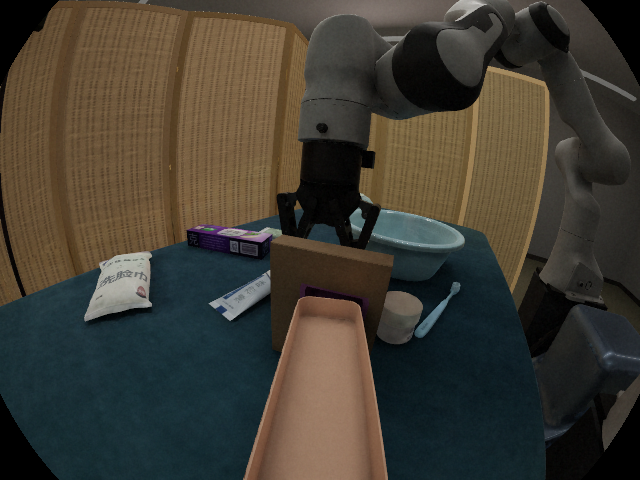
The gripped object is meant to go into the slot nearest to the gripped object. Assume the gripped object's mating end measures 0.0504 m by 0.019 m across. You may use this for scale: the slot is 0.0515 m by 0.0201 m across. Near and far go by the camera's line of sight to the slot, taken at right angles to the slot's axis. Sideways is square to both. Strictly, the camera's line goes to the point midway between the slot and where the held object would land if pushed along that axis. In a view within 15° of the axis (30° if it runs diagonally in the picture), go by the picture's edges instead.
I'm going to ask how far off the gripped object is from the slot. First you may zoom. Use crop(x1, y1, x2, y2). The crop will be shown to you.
crop(110, 180, 410, 480)
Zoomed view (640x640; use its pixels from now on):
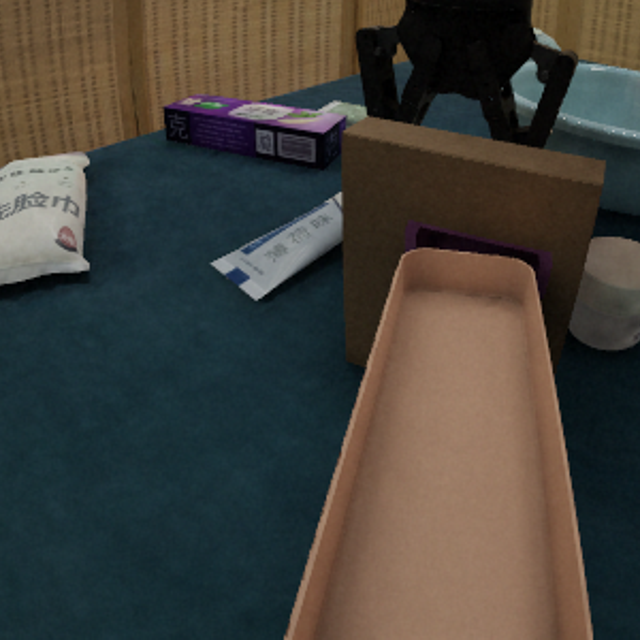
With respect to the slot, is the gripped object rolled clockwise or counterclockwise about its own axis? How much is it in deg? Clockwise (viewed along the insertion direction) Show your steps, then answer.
Across its leading end, its midline runs from [417, 266] to [514, 276]
Matched to the slot, that would run from [417, 266] to [514, 276]
So it's rolled about 0°
So: 0 degrees
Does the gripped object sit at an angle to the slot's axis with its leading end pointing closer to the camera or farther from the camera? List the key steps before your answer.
Leading end at [465, 271]
50 mm back along its center line: [461, 352]
If it were straight, that would be at [418, 355]
The difference has a component of 18.8 px closer to the camera
At about 2.25 px/mm, that's 18.8 / 2.25 = 8.4 mm
Its back end leans asin(8.4 / 50) = 10° that way, so its leading end points farther from the camera
So: farther
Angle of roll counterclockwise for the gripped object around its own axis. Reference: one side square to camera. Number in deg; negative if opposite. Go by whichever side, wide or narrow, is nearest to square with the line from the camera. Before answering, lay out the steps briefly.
Across its leading end, its midline runs from [417, 266] to [514, 276]
Square to the camera, that would run from [417, 268] to [514, 274]
So it's rolled about 4° clockwise
So: -4
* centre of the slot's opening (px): [475, 261]
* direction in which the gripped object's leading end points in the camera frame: [0.06, -0.23, 0.97]
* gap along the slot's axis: 11.8 mm
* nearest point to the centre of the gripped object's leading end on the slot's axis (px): [466, 276]
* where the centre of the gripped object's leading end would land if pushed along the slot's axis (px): [474, 256]
